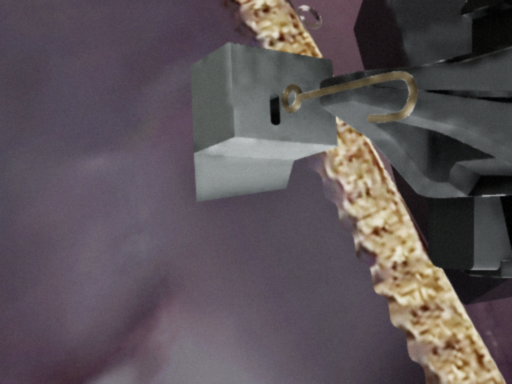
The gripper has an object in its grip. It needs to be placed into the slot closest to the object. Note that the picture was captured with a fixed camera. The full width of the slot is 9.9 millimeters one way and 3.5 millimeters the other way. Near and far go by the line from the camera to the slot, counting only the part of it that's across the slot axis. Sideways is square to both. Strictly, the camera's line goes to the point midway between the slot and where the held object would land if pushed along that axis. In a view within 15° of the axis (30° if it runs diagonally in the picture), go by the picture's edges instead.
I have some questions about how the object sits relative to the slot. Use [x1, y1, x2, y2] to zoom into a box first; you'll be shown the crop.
[220, 10, 350, 140]
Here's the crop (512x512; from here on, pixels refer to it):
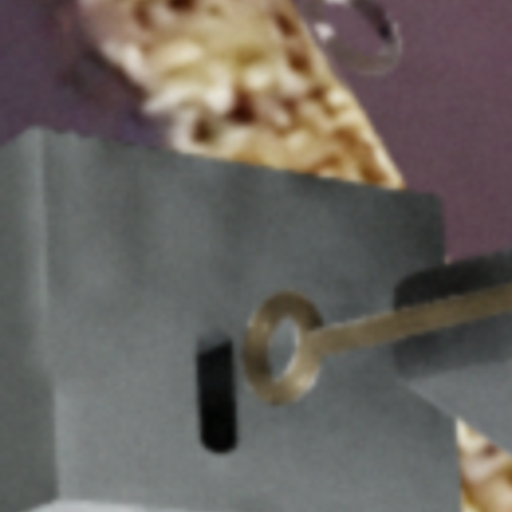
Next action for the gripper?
Swing the object's back end 9° toward the top of the picture, pivoting on its leading end. Shift the object 1.5 mm toward the bottom of the picture and 1.1 mm away from the viewer. Then guide it straight in.
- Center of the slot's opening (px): (215, 389)
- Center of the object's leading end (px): (246, 353)
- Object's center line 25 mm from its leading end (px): (481, 313)
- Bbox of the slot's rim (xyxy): [195, 326, 237, 453]
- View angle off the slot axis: 38°
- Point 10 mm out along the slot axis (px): (293, 356)
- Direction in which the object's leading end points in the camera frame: [-0.59, 0.00, 0.81]
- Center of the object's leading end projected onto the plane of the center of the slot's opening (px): (196, 375)
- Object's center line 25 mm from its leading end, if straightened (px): (463, 258)
